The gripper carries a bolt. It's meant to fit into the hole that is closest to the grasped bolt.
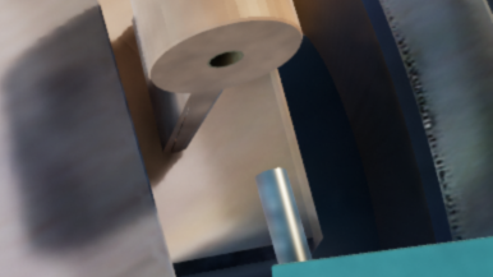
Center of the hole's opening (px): (225, 59)
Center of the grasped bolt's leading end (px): (270, 174)
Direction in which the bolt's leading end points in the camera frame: [-0.19, -0.92, 0.34]
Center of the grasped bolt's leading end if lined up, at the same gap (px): (260, 185)
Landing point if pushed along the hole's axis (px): (233, 43)
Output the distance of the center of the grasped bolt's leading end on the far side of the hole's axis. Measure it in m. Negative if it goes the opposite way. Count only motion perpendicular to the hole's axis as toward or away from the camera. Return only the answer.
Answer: -0.0061
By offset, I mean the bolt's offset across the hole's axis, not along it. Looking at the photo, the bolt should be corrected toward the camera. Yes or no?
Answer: No
